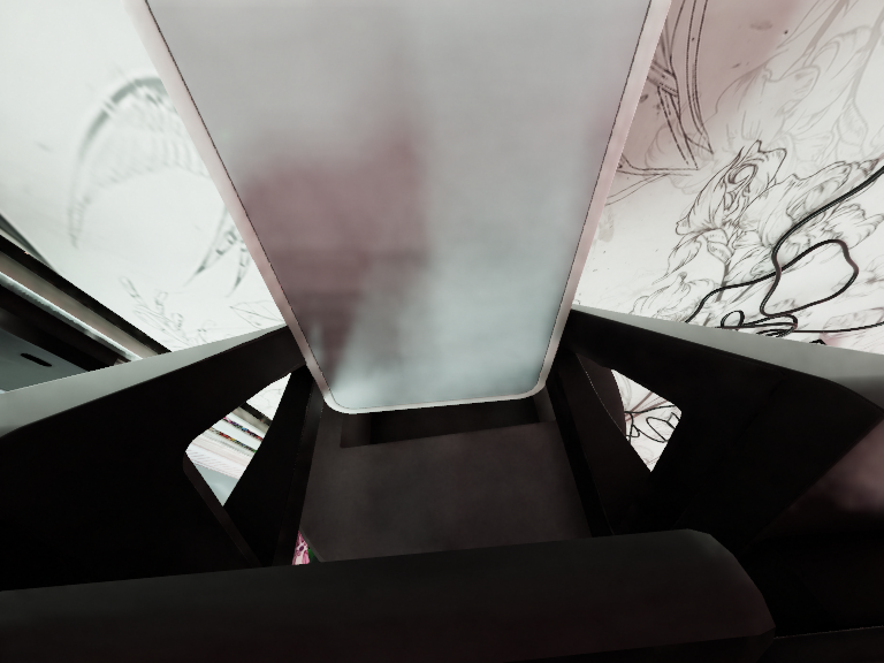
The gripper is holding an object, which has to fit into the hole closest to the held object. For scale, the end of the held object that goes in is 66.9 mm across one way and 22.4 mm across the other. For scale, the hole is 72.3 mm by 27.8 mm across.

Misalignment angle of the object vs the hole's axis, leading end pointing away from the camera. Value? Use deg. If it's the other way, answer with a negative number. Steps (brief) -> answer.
Leading end at (436, 379)
50 mm back along its center line: (426, 250)
If it were straight, that would be at (398, 273)
The difference has a component of 16.0 px farther from the camera
At about 2.97 px/mm, that's 16.0 / 2.97 = 5.4 mm
Its back end leans asin(5.4 / 50) = 6° that way, so its leading end points closer to the camera
Answer: -6
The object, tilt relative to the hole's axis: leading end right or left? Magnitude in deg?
left, 9°
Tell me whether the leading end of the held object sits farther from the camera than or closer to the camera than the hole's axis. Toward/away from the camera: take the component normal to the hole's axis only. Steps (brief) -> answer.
Leading end at (436, 379), hole at (441, 396)
Gap along the axis ≈ 7.7 mm
Pushed straight in, it lands at (439, 389)
Its miss has a component of 7.4 px farther from the camera
Scale that way ≈ 2.55 px/mm
Offset = 7.4 / 2.55 = 2.9 mm
Answer: farther
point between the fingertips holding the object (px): (432, 328)
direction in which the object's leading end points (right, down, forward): [0.03, 0.70, 0.71]
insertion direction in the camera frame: [0.15, 0.58, 0.80]
